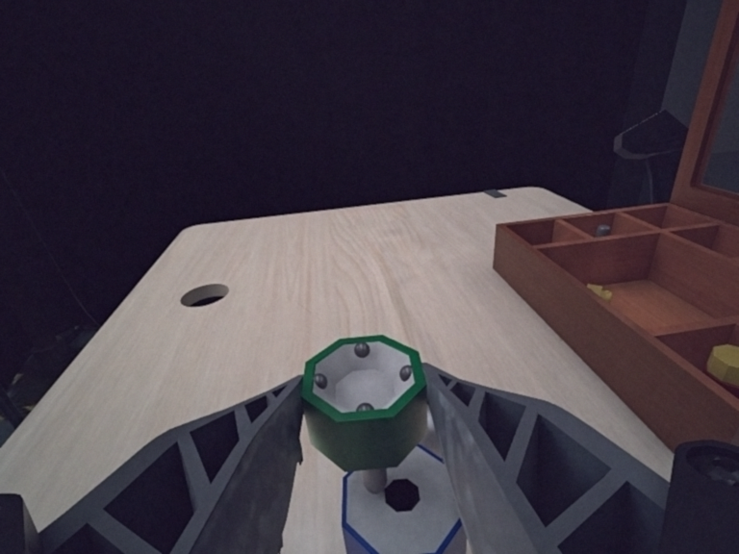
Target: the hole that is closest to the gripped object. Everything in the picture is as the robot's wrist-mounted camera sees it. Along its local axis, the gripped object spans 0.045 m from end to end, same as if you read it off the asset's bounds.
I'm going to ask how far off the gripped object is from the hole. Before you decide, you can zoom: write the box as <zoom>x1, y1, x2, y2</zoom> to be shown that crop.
<zoom>310, 410, 440, 540</zoom>
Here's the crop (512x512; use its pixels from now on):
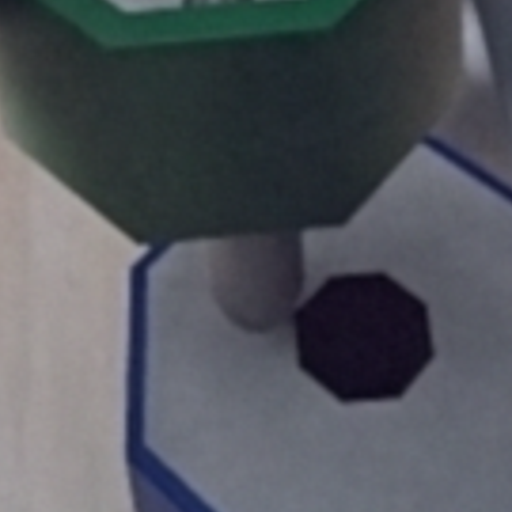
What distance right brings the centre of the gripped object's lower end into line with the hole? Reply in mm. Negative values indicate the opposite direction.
8
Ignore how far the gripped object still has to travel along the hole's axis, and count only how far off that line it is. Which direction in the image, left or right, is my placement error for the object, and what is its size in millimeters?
Left, 8 mm
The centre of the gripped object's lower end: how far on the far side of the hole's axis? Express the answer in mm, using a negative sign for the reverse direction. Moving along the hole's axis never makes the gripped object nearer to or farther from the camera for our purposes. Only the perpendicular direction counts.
3
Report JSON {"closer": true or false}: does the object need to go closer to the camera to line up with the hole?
{"closer": true}
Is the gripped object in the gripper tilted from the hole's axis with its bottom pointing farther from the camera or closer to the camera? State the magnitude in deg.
farther, 1°
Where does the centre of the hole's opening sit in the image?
(364, 334)
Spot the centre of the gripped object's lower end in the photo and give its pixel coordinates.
(259, 300)
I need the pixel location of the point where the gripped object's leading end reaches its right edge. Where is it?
(301, 296)
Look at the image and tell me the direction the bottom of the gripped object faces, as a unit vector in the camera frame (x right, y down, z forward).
[0.08, 0.88, 0.47]
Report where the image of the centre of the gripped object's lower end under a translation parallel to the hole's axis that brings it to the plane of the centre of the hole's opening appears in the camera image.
(260, 311)
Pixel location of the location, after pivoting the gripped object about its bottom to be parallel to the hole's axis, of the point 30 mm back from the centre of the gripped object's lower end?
(228, 16)
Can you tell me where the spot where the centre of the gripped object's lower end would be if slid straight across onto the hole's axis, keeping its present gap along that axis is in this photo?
(363, 323)
